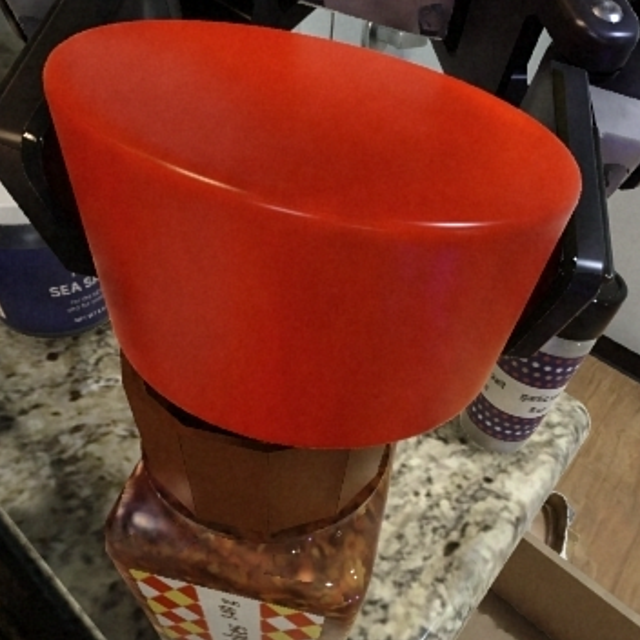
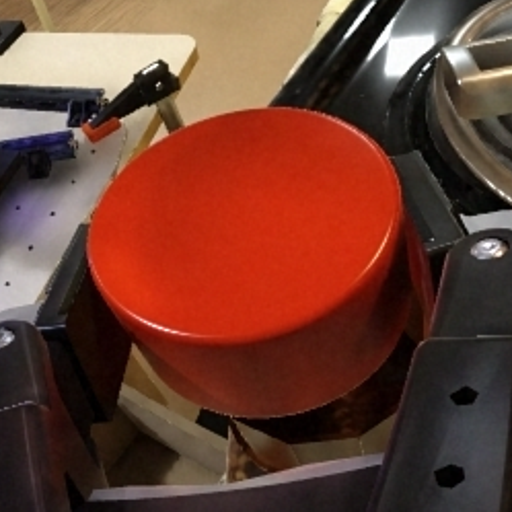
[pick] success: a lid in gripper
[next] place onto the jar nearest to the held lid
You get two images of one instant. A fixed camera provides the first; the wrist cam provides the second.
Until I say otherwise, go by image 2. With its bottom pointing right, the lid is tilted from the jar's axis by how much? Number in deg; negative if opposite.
1

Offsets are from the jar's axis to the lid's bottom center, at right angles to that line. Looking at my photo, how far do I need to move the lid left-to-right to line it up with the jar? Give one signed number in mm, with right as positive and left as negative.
+7 mm

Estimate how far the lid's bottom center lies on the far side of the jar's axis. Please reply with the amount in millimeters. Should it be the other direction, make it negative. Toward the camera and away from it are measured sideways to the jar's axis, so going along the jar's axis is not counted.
5

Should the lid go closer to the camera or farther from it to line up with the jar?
Closer
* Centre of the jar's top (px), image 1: (273, 337)
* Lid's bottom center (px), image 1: (316, 310)
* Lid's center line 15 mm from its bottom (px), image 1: (327, 216)
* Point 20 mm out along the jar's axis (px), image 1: (274, 230)
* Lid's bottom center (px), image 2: (271, 298)
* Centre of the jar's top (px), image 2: (318, 336)
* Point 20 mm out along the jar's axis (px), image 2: (303, 283)
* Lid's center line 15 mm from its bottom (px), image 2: (254, 254)
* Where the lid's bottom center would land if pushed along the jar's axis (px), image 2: (281, 326)
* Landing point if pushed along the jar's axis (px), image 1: (311, 361)
